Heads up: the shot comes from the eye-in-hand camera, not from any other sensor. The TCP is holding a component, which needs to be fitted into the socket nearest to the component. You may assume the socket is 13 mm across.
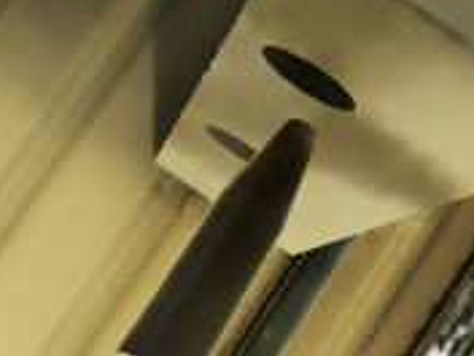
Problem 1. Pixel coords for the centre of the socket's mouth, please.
[308, 78]
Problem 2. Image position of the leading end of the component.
[303, 127]
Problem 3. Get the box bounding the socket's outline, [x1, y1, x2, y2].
[261, 45, 355, 111]
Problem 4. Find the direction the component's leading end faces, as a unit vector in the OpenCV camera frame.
[0.52, -0.77, 0.37]
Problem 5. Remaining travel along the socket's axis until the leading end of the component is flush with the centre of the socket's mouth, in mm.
5.1 mm
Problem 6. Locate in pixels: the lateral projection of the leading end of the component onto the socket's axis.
[284, 114]
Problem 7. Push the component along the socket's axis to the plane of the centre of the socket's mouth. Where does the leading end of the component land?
[327, 92]
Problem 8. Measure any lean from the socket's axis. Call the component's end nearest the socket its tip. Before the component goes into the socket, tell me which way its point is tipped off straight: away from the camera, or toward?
Away
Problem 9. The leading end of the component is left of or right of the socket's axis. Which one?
right
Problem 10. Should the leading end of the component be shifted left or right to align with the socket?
left
